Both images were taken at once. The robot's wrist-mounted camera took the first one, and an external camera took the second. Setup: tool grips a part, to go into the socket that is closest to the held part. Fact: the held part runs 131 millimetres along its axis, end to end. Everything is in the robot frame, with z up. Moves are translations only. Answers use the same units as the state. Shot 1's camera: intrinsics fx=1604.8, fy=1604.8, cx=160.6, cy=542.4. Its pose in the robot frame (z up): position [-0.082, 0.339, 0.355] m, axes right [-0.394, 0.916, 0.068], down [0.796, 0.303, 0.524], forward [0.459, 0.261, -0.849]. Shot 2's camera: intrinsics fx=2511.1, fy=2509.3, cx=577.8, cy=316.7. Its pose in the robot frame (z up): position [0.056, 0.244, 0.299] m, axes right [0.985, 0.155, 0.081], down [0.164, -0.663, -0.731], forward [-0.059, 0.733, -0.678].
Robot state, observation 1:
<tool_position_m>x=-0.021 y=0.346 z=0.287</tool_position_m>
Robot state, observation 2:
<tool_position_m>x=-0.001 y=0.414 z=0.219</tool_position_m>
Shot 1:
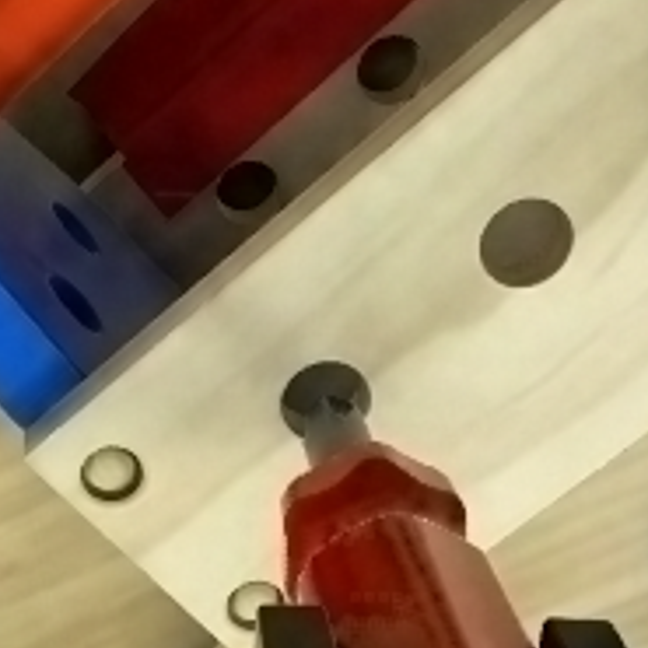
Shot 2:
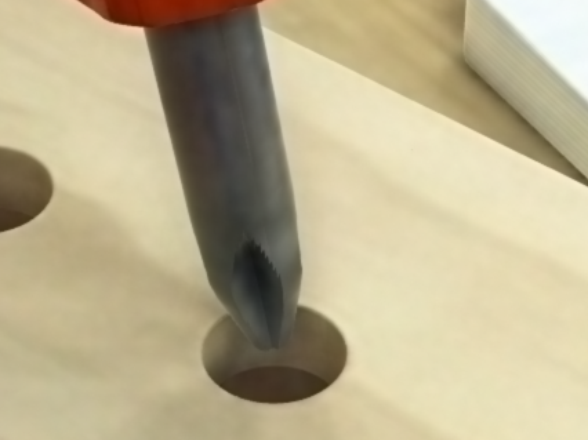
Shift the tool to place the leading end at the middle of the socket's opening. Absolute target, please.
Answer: x=-0.001 y=0.415 z=0.217
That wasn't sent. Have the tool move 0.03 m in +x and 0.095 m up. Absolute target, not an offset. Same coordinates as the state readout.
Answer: x=0.029 y=0.414 z=0.314
